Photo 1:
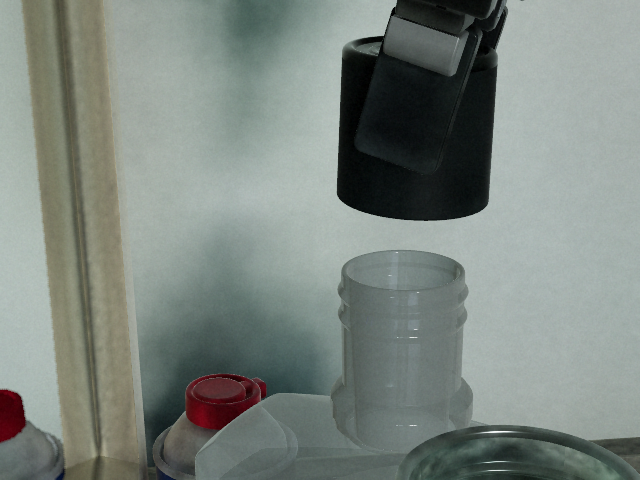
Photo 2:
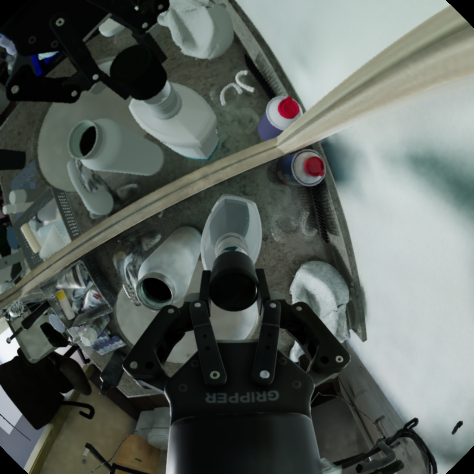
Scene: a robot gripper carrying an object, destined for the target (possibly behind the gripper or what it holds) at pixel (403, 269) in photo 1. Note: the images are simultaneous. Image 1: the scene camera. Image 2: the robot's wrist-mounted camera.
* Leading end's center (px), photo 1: (412, 197)
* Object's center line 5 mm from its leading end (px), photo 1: (413, 179)
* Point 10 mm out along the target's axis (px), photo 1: (403, 234)
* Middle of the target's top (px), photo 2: (232, 260)
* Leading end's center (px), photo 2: (233, 270)
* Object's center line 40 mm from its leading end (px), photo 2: (234, 291)
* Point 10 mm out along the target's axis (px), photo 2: (233, 264)
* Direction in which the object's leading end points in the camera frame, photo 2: [-0.05, -0.28, 0.96]
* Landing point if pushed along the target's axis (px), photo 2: (232, 262)
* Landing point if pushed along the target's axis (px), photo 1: (411, 270)

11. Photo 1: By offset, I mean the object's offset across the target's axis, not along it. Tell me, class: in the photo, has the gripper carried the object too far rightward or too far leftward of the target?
It has carried it too far rightward.

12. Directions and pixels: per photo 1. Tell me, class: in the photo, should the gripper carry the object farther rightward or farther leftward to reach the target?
It should carry it farther leftward.

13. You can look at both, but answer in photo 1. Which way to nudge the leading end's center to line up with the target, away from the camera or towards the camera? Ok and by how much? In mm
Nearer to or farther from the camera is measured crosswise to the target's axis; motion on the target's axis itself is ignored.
Away, 1.1 mm

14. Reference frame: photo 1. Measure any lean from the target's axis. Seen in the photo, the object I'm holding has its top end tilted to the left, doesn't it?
No

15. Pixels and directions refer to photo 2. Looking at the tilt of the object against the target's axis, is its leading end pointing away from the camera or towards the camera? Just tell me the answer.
Towards
